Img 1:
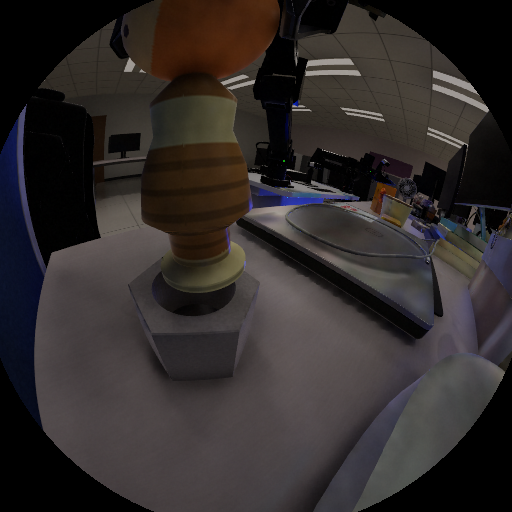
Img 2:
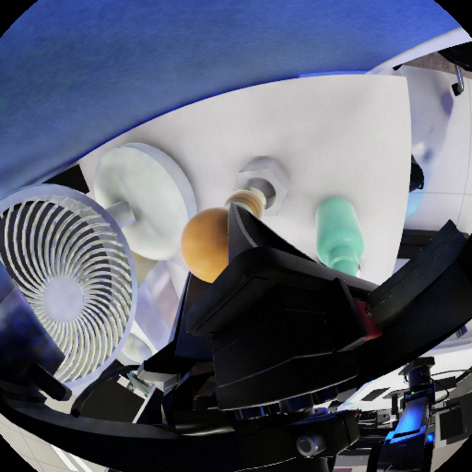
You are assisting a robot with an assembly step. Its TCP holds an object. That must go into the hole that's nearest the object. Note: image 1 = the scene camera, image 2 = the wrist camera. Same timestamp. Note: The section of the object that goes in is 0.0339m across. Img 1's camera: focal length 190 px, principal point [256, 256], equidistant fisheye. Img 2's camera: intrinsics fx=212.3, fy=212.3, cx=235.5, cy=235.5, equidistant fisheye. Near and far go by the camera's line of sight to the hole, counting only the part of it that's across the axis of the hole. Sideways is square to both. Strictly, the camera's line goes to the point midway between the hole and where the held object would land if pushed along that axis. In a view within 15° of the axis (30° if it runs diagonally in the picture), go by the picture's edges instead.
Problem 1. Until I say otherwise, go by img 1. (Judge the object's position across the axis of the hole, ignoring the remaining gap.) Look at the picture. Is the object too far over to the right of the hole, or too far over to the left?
right

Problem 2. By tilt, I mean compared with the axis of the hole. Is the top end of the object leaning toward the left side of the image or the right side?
Left side

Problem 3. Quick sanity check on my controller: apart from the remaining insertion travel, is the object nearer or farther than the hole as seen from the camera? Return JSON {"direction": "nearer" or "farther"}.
{"direction": "nearer"}

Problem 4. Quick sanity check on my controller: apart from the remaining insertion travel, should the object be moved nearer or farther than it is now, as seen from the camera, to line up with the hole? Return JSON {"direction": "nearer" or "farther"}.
{"direction": "farther"}

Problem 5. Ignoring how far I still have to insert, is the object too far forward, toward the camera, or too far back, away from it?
It's too far forward.
